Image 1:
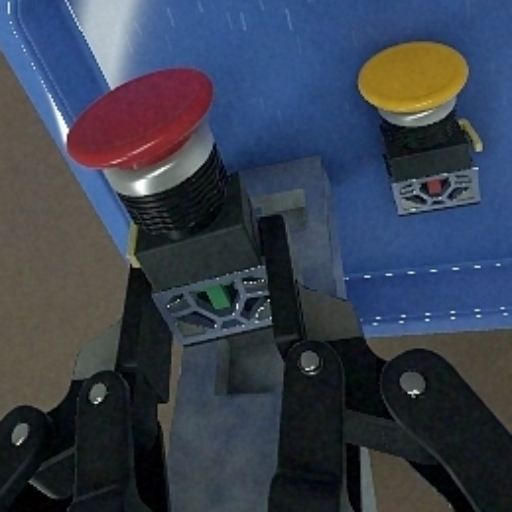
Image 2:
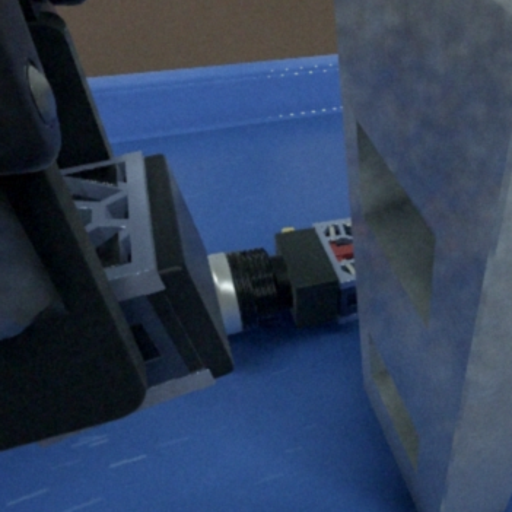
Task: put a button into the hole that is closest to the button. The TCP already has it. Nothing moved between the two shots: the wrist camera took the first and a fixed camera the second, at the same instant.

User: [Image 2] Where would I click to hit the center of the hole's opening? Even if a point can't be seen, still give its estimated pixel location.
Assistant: [391, 223]
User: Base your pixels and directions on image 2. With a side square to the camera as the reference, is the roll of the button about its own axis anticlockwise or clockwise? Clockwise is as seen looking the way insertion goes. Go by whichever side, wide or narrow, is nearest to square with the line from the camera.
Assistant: Clockwise
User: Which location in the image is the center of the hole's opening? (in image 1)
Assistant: [264, 357]
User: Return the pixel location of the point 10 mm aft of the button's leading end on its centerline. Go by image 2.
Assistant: [129, 275]
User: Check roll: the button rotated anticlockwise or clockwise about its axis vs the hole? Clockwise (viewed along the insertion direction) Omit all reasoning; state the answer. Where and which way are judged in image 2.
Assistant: Anticlockwise
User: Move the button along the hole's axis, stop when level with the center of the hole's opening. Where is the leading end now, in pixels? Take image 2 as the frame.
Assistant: [389, 209]
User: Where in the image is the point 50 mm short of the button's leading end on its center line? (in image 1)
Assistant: [176, 186]
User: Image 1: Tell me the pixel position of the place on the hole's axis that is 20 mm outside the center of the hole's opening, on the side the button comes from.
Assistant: [246, 323]
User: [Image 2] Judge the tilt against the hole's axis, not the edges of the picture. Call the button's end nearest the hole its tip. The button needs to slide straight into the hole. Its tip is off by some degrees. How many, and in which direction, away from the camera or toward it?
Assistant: 1.9 degrees, toward the camera.
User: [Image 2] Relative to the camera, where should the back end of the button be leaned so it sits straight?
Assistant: Toward the camera
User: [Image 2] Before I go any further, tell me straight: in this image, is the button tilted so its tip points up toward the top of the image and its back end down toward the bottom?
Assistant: Yes
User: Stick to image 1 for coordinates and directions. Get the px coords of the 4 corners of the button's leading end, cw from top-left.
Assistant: [185, 291], [285, 265], [296, 323], [183, 349]
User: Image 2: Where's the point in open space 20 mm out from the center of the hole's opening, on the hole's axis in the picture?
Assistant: [284, 250]
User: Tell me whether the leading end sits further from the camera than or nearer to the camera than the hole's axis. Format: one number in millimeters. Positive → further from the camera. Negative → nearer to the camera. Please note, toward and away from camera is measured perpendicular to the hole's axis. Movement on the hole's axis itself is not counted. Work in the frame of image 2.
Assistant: -0.9
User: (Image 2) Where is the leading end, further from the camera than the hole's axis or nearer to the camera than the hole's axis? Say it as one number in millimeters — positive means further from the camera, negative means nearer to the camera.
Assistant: -0.9
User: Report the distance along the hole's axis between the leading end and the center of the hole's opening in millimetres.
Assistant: 33.1 mm
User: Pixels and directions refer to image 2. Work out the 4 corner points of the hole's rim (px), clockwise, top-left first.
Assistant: [356, 118], [435, 236], [428, 331], [361, 213]
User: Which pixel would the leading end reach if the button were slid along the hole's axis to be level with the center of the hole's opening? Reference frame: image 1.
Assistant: [268, 364]
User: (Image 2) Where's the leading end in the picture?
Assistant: [198, 256]
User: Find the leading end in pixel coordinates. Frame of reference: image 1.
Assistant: [236, 306]
